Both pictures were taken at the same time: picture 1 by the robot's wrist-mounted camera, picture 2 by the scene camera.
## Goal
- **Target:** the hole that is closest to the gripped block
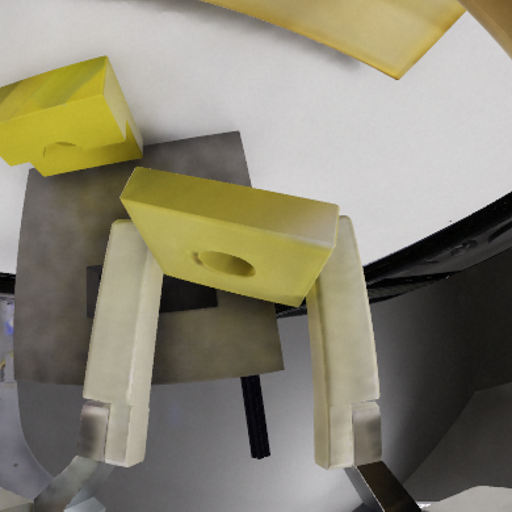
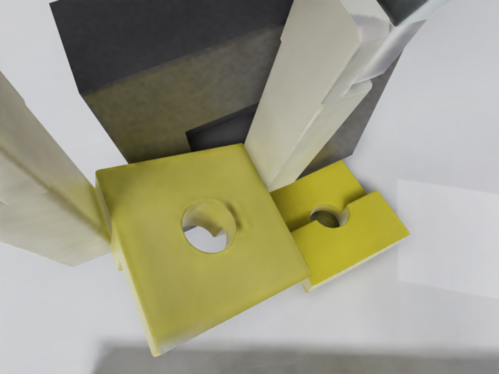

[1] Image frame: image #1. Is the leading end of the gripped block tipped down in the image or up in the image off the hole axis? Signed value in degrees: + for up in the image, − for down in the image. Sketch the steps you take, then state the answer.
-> Leading end at [236, 266]
50 mm back along its center line: [232, 184]
If it were straight, that would be at [234, 207]
The difference has a component of 23.8 px up in the image
At about 4.0 px/mm, that's 23.8 / 4.0 = 6.0 mm
Its back end leans asin(6.0 / 50) = 7° that way, so its leading end points down in the image
So: -7

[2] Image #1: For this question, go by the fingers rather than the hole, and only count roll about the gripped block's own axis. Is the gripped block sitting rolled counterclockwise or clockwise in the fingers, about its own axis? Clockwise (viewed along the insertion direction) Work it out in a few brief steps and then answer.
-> Across its leading end, its midline runs from [172, 250] to [304, 280]
Square in the fingers, that would run from [169, 266] to [304, 263]
So it's rolled about 16° clockwise
So: Clockwise

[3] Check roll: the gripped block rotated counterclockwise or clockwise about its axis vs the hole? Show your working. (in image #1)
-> Across its leading end, its midline runs from [172, 250] to [304, 280]
Matched to the hole, that would run from [168, 275] to [303, 255]
So it's rolled about 23° clockwise
So: Clockwise

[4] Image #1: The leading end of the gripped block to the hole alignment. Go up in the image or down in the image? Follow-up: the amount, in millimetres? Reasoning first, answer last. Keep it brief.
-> Leading end at [236, 266], hole at [147, 286]
Gap along the axis ≈ 2.8 mm
Pushed straight in, it lands at [236, 268]
Its miss has a component of 16.5 px up in the image
Scale that way ≈ 2.62 px/mm
Offset = 16.5 / 2.62 = 6.3 mm
So: 6.3 mm down

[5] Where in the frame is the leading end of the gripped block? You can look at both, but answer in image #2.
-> [172, 170]

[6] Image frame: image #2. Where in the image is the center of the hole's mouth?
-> [256, 123]

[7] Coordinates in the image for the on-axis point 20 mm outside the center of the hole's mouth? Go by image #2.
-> [284, 166]

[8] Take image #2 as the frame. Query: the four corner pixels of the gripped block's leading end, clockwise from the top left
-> [94, 169], [243, 142], [224, 171], [94, 202]

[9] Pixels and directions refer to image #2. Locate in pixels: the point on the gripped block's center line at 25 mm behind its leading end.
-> [200, 236]

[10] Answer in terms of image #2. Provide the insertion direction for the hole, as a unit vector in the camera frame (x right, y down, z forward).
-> [-0.44, -0.80, 0.41]

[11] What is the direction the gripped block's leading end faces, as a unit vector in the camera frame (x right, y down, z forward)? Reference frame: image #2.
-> [-0.44, -0.85, 0.30]

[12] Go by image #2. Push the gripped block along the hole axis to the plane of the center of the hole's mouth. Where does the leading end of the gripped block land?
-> [169, 164]

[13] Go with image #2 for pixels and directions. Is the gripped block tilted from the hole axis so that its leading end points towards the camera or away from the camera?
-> Towards

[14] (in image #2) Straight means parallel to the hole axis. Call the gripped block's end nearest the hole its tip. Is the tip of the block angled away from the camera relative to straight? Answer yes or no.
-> no
